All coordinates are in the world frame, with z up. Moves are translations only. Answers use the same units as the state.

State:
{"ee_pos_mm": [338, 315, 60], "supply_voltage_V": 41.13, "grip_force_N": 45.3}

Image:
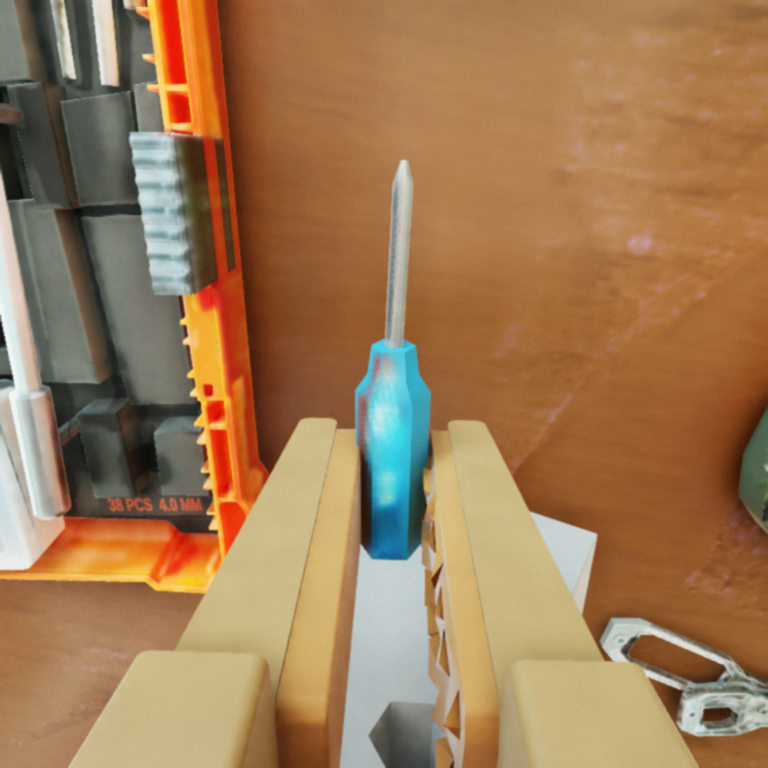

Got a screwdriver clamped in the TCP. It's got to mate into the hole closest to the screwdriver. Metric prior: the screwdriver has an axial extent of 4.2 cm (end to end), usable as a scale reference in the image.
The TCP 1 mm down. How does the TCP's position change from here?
[0, 0, -1]
